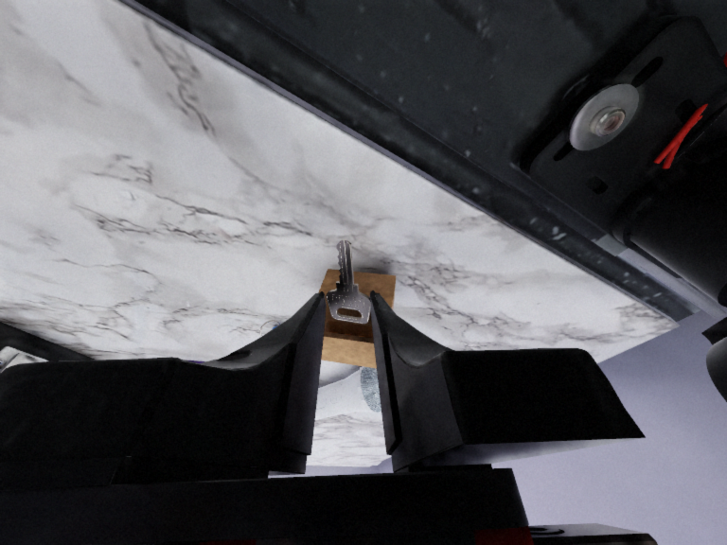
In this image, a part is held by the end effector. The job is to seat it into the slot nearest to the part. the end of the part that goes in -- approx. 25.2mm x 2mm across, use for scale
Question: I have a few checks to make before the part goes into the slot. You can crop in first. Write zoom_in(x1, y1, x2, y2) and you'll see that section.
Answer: zoom_in(270, 210, 410, 350)
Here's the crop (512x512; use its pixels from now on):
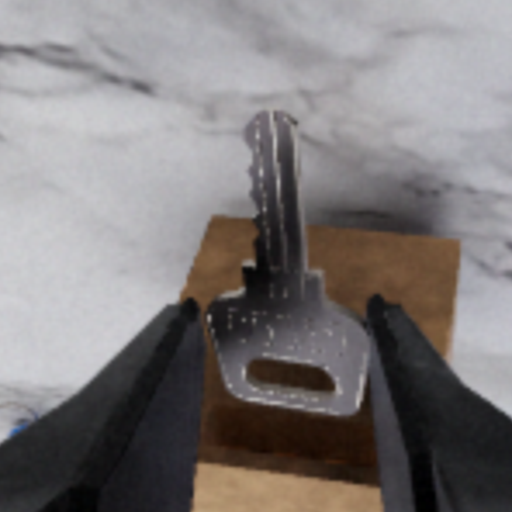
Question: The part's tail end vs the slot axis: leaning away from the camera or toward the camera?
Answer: away
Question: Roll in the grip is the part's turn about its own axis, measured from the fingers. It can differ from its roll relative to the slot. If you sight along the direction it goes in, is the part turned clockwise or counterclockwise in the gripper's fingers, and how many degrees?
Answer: Clockwise, 17 degrees
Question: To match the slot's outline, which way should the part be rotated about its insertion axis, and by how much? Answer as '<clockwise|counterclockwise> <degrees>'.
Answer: counterclockwise 5
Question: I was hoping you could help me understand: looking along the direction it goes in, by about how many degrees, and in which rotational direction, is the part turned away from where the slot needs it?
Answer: 5° clockwise
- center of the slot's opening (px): [296, 436]
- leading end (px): [293, 405]
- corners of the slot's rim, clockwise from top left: [211, 404], [394, 428], [387, 470], [198, 444]
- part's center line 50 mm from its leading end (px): [269, 119]
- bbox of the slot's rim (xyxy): [198, 404, 394, 470]
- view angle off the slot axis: 34°
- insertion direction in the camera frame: [0.03, 0.72, 0.70]
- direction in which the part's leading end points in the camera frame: [0.04, 0.85, 0.53]
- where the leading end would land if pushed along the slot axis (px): [296, 433]
